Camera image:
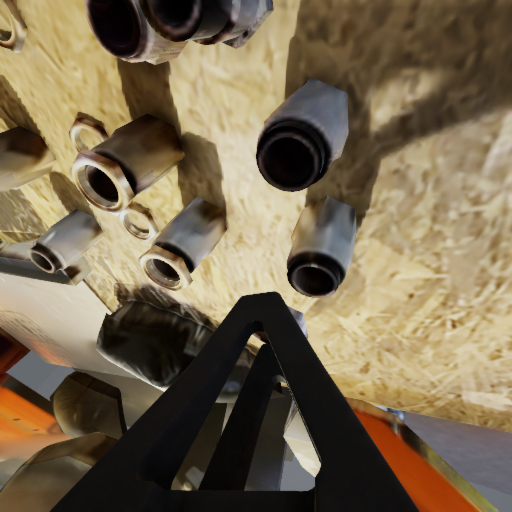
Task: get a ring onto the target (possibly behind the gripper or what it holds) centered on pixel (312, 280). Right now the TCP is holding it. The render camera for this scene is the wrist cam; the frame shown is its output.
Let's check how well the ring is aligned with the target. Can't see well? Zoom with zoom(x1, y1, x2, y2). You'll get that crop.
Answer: zoom(180, 230, 360, 410)
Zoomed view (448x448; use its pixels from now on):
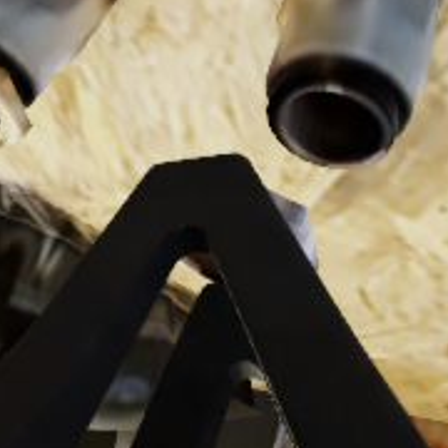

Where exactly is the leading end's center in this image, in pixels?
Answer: (234, 225)

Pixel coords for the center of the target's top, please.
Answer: (328, 124)

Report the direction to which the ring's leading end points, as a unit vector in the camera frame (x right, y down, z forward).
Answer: [0.33, -0.67, 0.66]

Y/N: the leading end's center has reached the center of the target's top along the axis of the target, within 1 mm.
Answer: no

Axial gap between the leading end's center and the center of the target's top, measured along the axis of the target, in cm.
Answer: 1.82 cm

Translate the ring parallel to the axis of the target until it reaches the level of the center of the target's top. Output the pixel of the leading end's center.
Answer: (265, 143)

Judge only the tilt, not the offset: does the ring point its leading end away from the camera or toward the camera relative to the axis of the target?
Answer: toward

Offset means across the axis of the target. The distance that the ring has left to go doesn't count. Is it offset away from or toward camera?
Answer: Away

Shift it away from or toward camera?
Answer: Toward

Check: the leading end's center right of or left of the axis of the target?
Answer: left

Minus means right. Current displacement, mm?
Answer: 9.0 mm
